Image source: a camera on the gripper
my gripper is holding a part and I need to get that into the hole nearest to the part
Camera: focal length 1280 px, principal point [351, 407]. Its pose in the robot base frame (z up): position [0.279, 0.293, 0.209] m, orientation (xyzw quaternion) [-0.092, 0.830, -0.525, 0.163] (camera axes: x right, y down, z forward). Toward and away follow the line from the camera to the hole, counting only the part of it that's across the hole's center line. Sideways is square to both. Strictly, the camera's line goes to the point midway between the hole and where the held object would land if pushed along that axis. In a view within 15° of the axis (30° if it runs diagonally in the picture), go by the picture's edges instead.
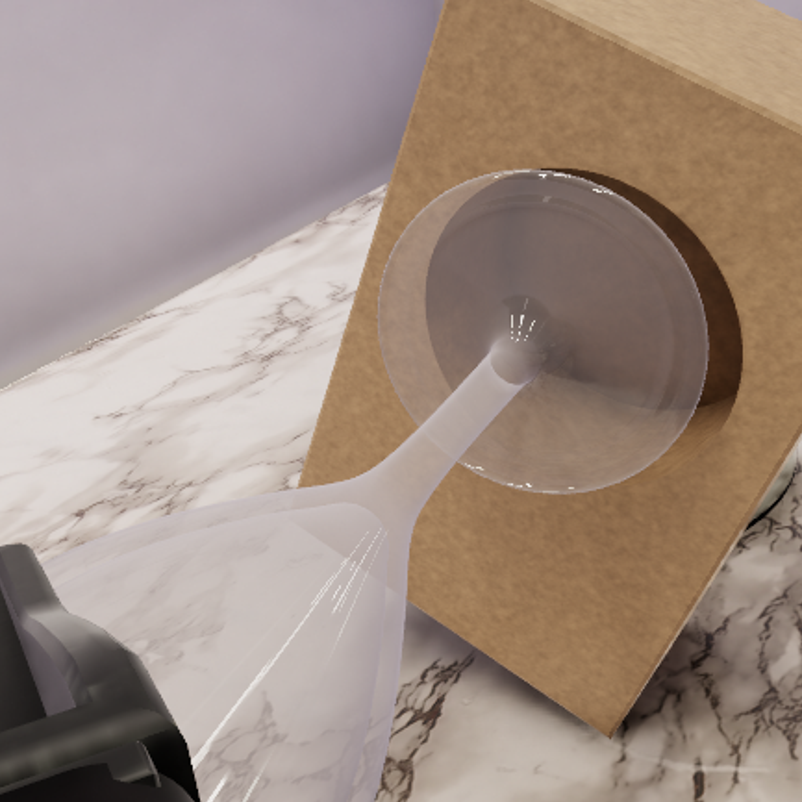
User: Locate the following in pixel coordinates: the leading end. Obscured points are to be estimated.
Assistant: [537, 335]
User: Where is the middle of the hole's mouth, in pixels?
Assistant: [572, 334]
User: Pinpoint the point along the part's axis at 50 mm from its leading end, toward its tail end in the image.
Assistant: [449, 431]
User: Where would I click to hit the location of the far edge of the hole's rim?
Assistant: [474, 421]
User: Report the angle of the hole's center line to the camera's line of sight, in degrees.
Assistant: 34.1°
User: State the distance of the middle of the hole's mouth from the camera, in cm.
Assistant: 27.4 cm
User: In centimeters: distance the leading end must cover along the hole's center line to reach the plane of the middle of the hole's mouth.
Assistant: 0.79 cm
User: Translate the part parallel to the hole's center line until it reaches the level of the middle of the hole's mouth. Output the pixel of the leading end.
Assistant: [553, 321]
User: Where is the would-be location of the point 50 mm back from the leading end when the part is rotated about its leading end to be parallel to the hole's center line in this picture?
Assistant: [413, 442]
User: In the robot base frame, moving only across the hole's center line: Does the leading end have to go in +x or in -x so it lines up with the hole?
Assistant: -x
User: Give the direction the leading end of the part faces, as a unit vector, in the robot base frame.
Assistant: [-0.10, -0.99, -0.06]
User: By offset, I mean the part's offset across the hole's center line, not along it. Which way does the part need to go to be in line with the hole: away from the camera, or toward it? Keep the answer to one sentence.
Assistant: It needs to go toward the camera.
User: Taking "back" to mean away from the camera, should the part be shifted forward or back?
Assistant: forward
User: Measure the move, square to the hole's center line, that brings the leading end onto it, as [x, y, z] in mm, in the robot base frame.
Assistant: [-4.1, 1.0, -2.7]
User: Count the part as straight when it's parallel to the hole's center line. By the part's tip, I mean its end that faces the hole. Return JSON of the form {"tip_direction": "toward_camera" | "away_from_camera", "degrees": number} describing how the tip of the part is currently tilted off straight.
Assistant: {"tip_direction": "away_from_camera", "degrees": 8.7}
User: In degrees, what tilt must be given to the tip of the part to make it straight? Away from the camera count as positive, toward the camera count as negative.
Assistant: -8.7°
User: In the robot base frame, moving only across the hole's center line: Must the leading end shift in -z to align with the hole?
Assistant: Yes
